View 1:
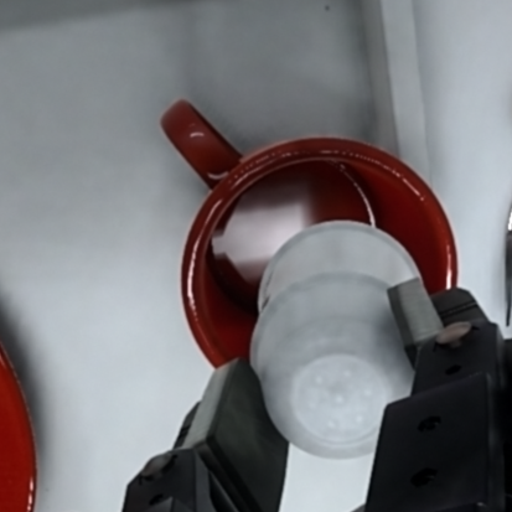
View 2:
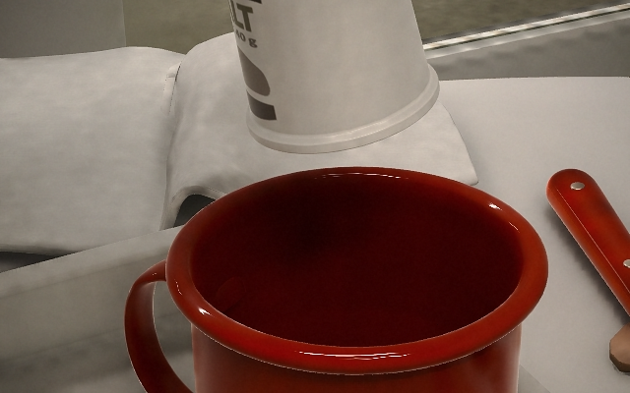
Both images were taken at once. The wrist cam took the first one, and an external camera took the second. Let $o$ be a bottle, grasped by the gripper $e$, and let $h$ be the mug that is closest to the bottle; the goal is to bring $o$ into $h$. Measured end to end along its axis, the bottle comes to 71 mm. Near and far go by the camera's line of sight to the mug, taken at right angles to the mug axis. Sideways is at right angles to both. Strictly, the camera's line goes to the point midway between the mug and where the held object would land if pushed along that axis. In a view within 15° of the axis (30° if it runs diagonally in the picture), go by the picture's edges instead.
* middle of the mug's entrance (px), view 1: (326, 286)
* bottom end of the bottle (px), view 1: (342, 304)
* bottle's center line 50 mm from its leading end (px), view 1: (340, 363)
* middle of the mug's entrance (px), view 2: (358, 253)
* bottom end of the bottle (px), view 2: (343, 106)
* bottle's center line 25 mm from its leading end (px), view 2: (320, 9)
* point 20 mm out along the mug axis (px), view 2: (356, 179)
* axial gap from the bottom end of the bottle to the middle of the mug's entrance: 37 mm
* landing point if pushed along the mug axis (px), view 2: (347, 243)
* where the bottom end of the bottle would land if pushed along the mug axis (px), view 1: (323, 270)
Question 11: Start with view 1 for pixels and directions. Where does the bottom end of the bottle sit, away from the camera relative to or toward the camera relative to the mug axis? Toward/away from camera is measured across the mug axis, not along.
toward
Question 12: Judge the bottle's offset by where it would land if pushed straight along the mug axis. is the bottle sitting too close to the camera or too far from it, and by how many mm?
too close to the camera, 5 mm
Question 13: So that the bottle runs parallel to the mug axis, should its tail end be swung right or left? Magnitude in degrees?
right, 8°
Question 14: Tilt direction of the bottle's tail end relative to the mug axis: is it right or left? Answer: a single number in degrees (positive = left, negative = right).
8
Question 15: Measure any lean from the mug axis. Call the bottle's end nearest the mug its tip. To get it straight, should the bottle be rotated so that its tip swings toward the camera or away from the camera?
Toward the camera
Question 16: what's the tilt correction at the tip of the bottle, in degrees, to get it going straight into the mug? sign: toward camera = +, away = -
+7°
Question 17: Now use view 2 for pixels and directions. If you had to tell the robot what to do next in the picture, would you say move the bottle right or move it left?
I'd say move it right.
